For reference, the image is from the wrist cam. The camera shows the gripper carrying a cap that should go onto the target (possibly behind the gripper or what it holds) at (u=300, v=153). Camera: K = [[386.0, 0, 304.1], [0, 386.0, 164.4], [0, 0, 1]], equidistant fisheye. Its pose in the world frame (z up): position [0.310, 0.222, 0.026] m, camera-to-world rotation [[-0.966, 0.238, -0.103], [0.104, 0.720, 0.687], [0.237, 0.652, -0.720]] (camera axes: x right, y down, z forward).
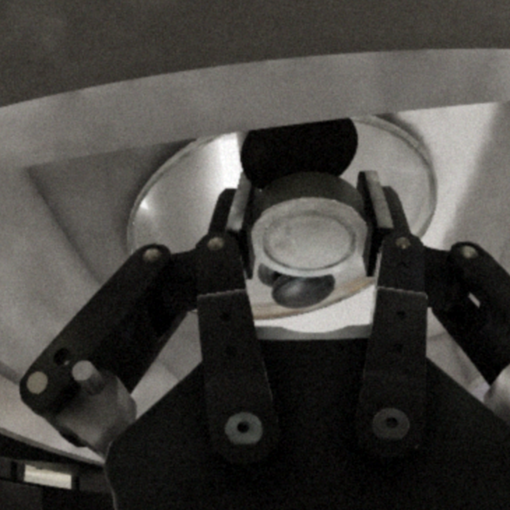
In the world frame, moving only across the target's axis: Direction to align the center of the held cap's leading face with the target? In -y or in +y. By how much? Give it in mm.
22.0 mm -y
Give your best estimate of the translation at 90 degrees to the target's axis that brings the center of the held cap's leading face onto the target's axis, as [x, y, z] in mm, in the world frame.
[-1.6, -22.0, 0.0]
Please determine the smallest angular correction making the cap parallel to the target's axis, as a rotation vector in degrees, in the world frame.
[-5, -12, 0]
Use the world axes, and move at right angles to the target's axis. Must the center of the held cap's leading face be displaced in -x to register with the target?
yes
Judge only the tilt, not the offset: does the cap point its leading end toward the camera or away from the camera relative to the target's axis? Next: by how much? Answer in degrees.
6.1° away
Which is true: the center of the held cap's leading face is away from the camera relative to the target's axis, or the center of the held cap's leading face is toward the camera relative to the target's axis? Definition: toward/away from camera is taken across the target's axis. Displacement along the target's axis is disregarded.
away
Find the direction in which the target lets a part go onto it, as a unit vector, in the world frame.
[0.00, 0.00, -1.00]
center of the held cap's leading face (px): [308, 215]
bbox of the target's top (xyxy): [239, 101, 358, 196]
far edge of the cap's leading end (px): [320, 249]
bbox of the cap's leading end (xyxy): [252, 172, 365, 250]
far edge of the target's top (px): [313, 192]
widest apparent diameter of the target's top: 121 px
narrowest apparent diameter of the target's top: 90 px
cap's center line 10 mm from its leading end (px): [309, 236]
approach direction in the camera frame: [-0.24, -0.65, 0.72]
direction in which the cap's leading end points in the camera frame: [-0.02, -0.63, 0.78]
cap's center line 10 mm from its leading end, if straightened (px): [315, 237]
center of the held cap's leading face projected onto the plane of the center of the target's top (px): [303, 198]
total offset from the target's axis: 22.1 mm
